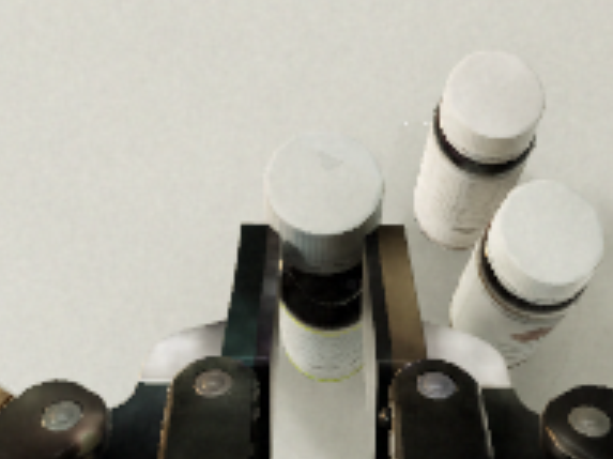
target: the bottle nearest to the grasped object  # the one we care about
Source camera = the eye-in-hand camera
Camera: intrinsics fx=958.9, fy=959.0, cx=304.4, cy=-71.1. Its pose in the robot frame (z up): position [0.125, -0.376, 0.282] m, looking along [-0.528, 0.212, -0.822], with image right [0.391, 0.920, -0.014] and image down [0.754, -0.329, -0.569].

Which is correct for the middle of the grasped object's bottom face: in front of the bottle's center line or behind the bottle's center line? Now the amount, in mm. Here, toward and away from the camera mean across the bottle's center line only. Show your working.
Bottom at (322, 219), bottle at (330, 258)
Gap along the axis ≈ 22.1 mm
Pushed straight on, it lands at (322, 254)
Its miss has a component of 3.9 px away from the viewer
Scale that way ≈ 5.02 px/mm
Offset = 3.9 / 5.02 = 0.8 mm
So: behind, 0.8 mm

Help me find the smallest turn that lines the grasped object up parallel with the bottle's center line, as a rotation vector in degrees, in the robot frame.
[6, 10, 0]

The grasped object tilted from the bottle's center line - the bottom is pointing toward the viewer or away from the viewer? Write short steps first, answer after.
Bottom at (322, 219)
10 mm back along its center line: (323, 190)
If it were straight, that would be at (322, 201)
The difference has a component of 11.0 px away from the viewer
At about 5.57 px/mm, that's 11.0 / 5.57 = 2.0 mm
Its top leans asin(2.0 / 10) = 12° that way, so its bottom points toward the viewer
So: toward

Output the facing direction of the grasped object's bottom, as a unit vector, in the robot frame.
[0.17, -0.10, -0.98]

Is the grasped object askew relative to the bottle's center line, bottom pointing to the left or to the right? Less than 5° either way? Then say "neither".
neither

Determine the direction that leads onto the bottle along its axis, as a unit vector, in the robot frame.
[0.00, 0.00, -1.00]

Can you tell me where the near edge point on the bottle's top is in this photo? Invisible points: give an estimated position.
(329, 300)

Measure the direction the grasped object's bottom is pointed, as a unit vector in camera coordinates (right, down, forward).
[-0.01, 0.72, 0.69]

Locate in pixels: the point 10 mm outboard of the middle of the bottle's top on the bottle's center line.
(330, 243)

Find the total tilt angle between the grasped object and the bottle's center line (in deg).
11°
